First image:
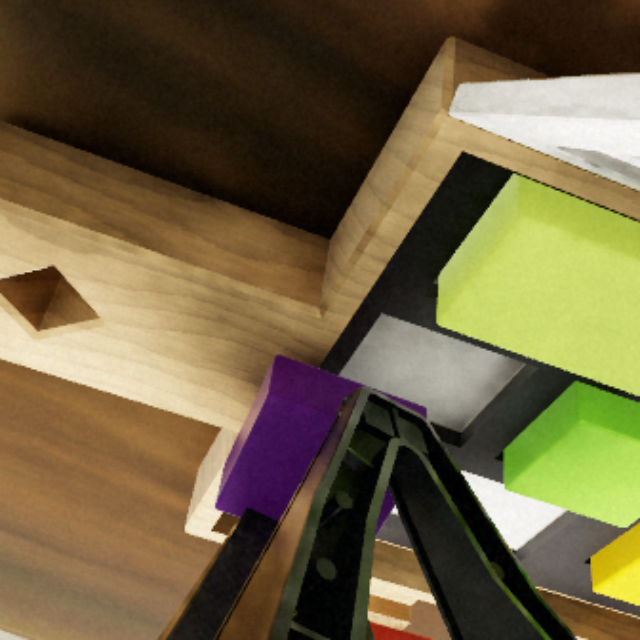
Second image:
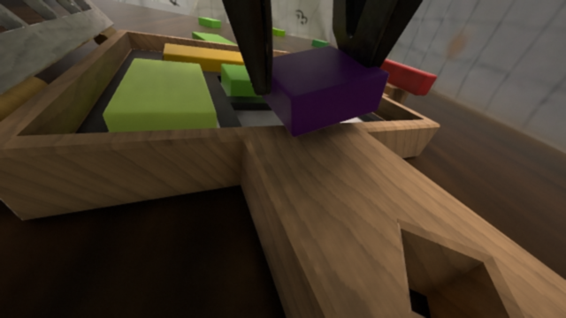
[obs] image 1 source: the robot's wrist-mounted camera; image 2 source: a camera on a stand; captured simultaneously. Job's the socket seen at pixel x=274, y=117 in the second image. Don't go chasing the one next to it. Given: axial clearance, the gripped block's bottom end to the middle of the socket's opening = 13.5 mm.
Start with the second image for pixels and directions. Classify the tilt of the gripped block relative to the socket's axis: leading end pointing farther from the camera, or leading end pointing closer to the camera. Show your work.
Leading end at (313, 102)
10 mm back along its center line: (315, 69)
If it were straight, that would be at (322, 68)
The difference has a component of 1.3 px closer to the camera
At about 0.74 px/mm, that's 1.3 / 0.74 = 1.8 mm
Its tail end leans asin(1.8 / 10) = 10° that way, so its leading end points farther from the camera
Answer: farther

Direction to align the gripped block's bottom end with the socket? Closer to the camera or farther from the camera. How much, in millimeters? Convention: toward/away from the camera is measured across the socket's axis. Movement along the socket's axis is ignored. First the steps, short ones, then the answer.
The second image: leading end at (313, 102), socket at (274, 117)
The first image: leading end at (323, 435), socket at (424, 385)
Let g be the gap along the axis, d the offset away from the second image's camera, and s the offset to the right in the second image
s ≈ 12.2 mm
In the second image it looks 7.0 mm out along the axis: 0.91 g + 0.42 d - 0.04 s = 7.0
In the first image it looks -16.6 mm across the axis (right is positive): 0.6 d - 0.8 s = -16.6
Solving: g = 13.5 mm, d = -11.4 mm
Answer: 11.4 mm farther

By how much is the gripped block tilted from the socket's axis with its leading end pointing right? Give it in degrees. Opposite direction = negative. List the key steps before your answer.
Leading end at (313, 102)
10 mm back along its center line: (315, 69)
If it were straight, that would be at (322, 68)
The difference has a component of 7.3 px left
At about 3.52 px/mm, that's 7.3 / 3.52 = 2.1 mm
Its tail end leans asin(2.1 / 10) = 12° that way, so its leading end points right
Answer: +12

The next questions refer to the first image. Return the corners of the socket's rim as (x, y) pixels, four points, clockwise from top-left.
(381, 312), (539, 367), (460, 448), (318, 402)

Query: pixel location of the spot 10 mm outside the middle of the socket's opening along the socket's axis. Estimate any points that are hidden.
(421, 432)

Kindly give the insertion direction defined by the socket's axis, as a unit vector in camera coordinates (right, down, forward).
[0.11, -0.72, 0.68]

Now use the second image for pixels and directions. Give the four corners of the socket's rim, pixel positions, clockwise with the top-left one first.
(229, 102), (291, 103), (324, 135), (248, 140)

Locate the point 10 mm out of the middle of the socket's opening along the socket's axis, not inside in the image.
(278, 93)

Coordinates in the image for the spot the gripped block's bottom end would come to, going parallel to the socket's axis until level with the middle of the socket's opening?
(303, 138)

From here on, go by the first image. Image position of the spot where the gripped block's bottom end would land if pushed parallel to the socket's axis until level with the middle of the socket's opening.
(332, 372)
